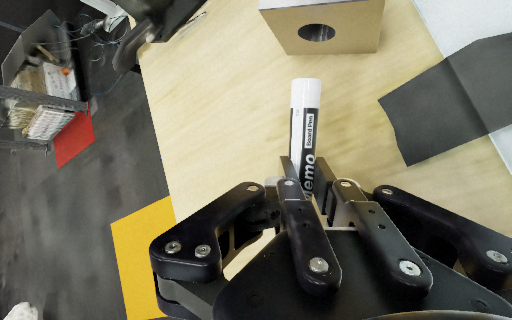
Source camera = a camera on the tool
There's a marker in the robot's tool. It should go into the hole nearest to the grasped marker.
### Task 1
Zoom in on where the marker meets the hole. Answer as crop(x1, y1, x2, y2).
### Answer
crop(180, 0, 430, 250)
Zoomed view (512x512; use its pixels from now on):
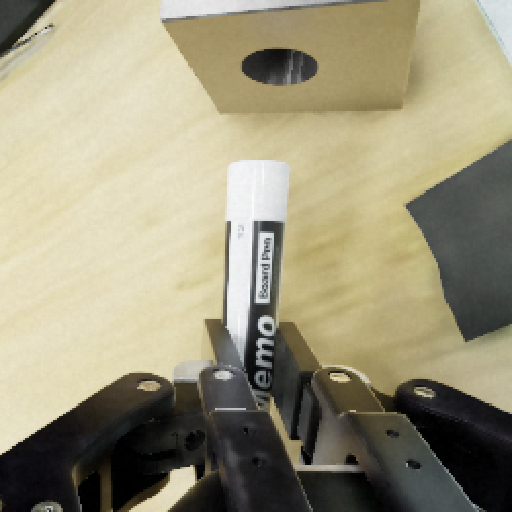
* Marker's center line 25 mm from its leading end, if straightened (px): (247, 247)
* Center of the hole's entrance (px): (279, 68)
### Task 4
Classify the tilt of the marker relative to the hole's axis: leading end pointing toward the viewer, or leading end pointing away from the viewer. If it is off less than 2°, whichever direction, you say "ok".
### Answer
Toward
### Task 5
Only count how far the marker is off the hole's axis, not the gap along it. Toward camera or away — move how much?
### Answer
2.3 mm toward the camera.
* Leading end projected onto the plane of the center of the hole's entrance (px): (270, 71)
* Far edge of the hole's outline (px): (276, 85)
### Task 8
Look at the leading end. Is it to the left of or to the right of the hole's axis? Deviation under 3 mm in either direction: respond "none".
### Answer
none
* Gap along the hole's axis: 28.1 mm
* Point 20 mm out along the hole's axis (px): (270, 135)
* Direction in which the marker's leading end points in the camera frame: [0.04, -0.99, -0.13]
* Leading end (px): (258, 164)
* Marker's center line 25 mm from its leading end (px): (253, 248)
